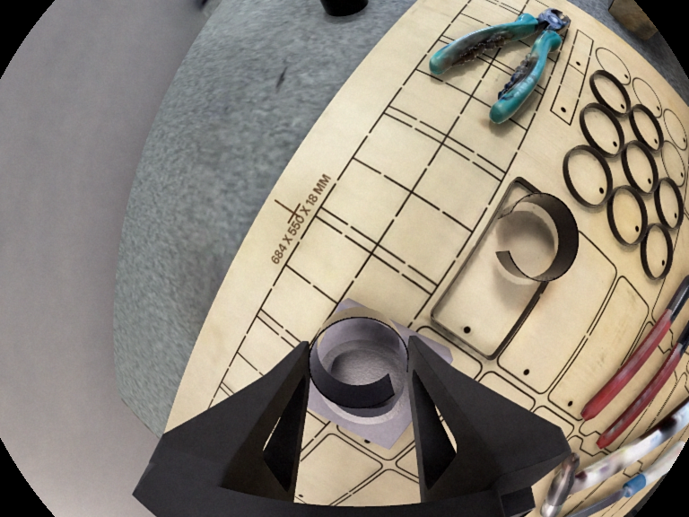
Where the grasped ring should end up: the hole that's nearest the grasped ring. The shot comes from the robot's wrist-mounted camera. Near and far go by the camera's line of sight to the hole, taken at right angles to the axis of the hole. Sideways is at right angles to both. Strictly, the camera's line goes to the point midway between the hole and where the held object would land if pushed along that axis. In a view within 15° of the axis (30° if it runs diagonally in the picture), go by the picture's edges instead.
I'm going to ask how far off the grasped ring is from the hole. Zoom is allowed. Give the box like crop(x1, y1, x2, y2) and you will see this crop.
crop(170, 180, 490, 500)
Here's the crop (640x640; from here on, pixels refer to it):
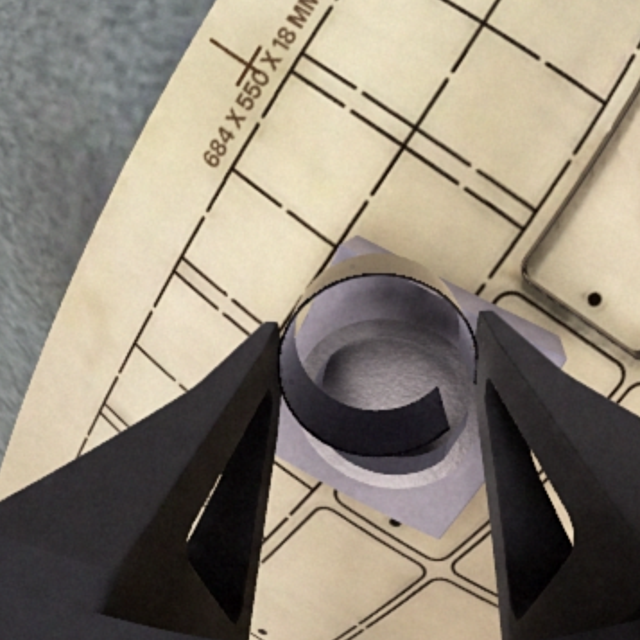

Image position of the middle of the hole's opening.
(387, 410)

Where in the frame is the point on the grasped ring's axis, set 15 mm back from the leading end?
(377, 358)

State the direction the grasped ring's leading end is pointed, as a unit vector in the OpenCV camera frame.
[0.05, 0.01, 1.00]

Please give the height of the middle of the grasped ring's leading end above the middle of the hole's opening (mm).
13.4

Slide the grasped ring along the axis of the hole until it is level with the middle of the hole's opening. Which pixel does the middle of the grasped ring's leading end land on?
(387, 321)

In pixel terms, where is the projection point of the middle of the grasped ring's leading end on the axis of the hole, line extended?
(377, 431)

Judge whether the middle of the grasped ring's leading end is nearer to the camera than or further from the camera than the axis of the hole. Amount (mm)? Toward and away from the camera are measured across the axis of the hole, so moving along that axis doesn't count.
25.0 mm nearer

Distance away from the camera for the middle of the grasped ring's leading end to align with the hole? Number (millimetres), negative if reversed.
25.0

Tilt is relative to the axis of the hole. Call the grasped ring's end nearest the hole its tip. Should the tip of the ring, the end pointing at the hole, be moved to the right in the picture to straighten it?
Yes

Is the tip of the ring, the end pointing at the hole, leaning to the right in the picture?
No

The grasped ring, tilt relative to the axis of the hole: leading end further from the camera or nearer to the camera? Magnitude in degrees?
5.6 degrees further

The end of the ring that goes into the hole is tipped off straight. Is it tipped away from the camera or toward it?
away
